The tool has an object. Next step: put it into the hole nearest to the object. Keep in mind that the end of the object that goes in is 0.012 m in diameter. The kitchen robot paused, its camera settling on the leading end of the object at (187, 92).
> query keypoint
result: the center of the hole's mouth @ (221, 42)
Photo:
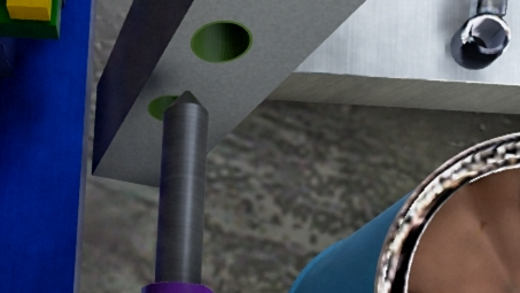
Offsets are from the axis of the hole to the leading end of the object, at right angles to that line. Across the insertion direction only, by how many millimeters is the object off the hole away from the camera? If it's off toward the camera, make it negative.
+3.6 mm
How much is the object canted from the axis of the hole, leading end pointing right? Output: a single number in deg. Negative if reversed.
0
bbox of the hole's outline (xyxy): [193, 22, 249, 61]
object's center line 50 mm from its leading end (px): (177, 277)
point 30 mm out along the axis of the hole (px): (217, 153)
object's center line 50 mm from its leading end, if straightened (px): (179, 276)
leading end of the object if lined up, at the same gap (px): (219, 83)
